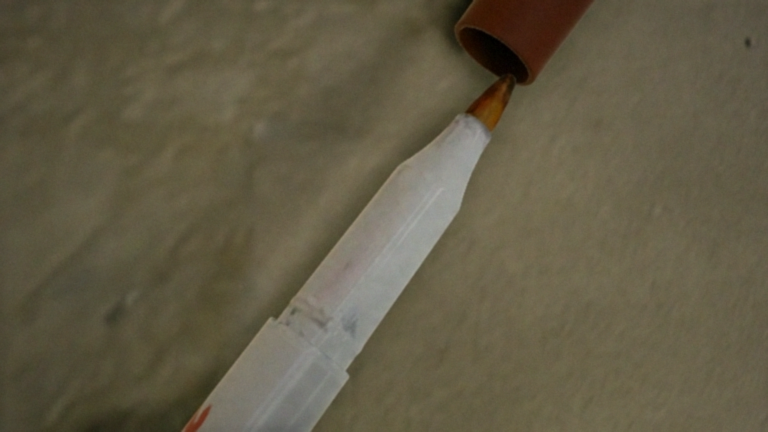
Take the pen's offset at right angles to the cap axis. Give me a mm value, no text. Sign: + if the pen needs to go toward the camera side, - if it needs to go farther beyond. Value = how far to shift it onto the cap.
-2.3

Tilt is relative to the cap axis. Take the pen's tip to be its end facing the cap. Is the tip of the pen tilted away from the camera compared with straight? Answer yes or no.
yes

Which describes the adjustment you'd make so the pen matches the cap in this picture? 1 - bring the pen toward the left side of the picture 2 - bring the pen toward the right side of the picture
1

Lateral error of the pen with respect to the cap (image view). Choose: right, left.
Right

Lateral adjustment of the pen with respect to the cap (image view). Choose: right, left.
Left
